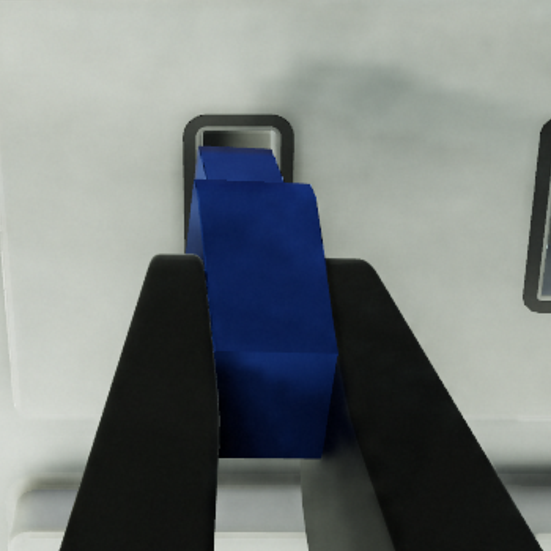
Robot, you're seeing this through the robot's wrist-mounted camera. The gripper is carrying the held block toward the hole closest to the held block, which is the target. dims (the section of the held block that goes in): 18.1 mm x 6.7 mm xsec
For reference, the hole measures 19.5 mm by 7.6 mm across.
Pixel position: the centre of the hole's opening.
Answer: (238, 218)
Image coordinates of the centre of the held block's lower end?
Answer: (224, 236)
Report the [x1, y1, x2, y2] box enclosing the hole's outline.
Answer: [200, 130, 276, 300]
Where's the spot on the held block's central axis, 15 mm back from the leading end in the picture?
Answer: (248, 326)
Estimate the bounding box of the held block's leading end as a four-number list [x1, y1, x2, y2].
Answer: [179, 145, 272, 320]
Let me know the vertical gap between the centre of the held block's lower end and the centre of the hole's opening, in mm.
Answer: 13.3
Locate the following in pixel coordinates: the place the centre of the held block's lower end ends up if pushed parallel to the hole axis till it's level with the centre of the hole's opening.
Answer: (223, 175)
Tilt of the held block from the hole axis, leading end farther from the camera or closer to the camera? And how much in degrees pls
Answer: 2 deg closer
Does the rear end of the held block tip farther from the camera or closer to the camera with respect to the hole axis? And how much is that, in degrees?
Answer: 2 deg farther
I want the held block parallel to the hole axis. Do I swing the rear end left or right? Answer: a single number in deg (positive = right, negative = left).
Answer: -7
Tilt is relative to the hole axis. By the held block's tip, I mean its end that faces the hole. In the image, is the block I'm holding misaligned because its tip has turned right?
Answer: No
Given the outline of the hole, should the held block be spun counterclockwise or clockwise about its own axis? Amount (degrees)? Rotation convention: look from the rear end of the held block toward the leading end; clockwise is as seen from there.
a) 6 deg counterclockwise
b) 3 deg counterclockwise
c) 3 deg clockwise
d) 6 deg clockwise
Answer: a
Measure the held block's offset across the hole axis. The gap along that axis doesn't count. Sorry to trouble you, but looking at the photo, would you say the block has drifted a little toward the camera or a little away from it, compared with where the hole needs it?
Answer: toward
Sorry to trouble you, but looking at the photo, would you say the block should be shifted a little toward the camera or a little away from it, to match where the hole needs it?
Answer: away
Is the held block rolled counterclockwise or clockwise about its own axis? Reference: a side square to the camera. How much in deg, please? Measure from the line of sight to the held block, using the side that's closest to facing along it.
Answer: 19 deg clockwise
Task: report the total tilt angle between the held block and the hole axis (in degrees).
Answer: 7
